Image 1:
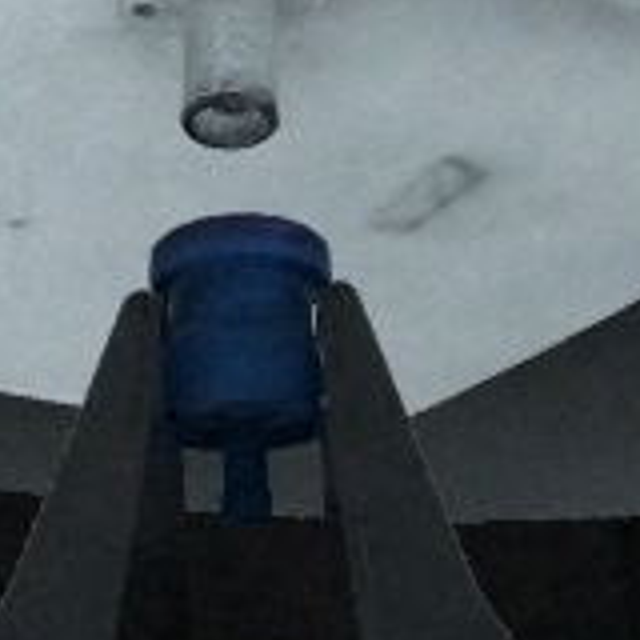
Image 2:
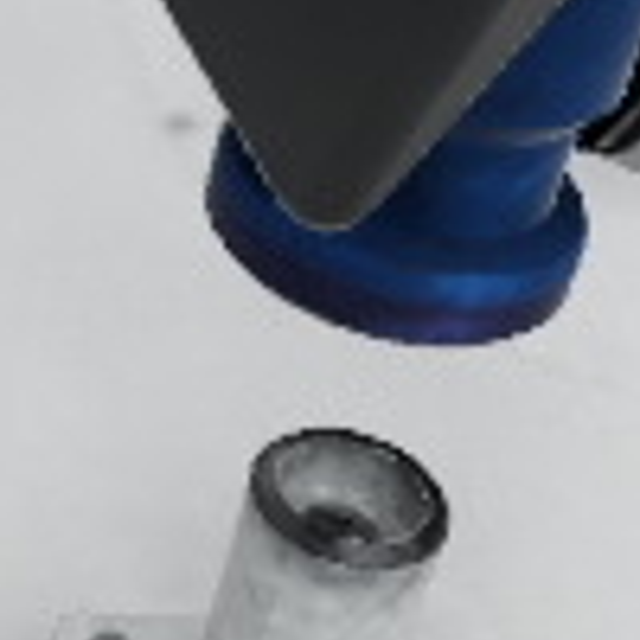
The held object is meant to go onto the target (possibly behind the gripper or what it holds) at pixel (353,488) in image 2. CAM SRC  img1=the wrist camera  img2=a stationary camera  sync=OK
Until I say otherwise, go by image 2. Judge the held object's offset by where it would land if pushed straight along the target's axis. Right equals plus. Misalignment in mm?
-2 mm
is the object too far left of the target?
yes
